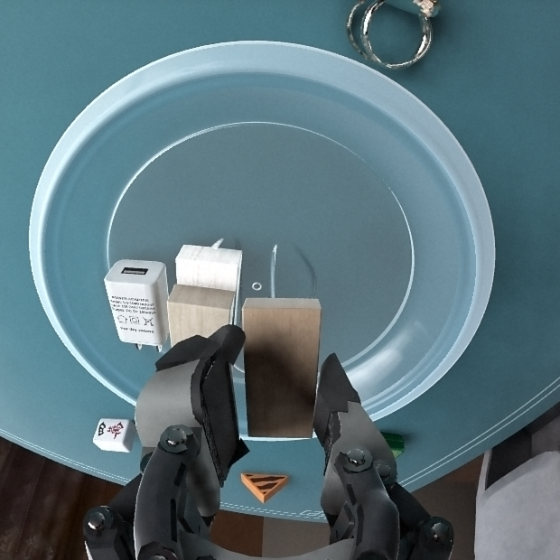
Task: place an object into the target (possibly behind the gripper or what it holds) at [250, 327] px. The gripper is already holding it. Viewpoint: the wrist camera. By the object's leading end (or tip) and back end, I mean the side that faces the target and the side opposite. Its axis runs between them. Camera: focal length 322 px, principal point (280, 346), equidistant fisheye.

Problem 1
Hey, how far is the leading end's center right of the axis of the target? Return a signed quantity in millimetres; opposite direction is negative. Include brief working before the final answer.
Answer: Leading end at (281, 364), target at (250, 327)
Gap along the axis ≈ 16.0 mm
Pushed straight in, it lands at (282, 338)
Its miss has a component of 33.0 px right
Scale that way ≈ 2.16 px/mm
Offset = 33.0 / 2.16 = 15.3 mm
Answer: 15.3
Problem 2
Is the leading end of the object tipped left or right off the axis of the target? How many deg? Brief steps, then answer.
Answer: Leading end at (281, 364)
10 mm back along its center line: (281, 375)
If it were straight, that would be at (280, 382)
The difference has a component of 0.7 px left
At about 2.43 px/mm, that's 0.7 / 2.43 = 0.3 mm
Its back end leans asin(0.3 / 10) = 2° that way, so its leading end points right
Answer: Right, 2°
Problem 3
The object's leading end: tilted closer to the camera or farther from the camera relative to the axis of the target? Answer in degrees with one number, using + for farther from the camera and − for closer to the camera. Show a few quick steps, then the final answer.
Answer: Leading end at (281, 364)
10 mm back along its center line: (281, 375)
If it were straight, that would be at (280, 382)
The difference has a component of 5.6 px closer to the camera
At about 1.5 px/mm, that's 5.6 / 1.5 = 3.7 mm
Its back end leans asin(3.7 / 10) = 22° that way, so its leading end points farther from the camera
Answer: 22
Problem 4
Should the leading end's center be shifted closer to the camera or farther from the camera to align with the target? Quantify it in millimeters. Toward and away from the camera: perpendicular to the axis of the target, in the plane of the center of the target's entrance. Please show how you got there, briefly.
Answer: Leading end at (281, 364), target at (250, 327)
Gap along the axis ≈ 16.0 mm
Pushed straight in, it lands at (282, 338)
Its miss has a component of 8.2 px farther from the camera
Scale that way ≈ 1.56 px/mm
Offset = 8.2 / 1.56 = 5.3 mm
Answer: Closer, 5.3 mm
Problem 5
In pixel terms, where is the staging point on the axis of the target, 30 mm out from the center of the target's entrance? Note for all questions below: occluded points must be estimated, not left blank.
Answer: (243, 379)
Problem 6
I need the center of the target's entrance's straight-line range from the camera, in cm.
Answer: 14.7 cm
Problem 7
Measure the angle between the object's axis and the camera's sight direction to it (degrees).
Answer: 27°
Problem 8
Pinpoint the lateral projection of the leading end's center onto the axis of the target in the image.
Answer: (246, 353)
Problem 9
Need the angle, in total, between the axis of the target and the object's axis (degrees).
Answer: 22°
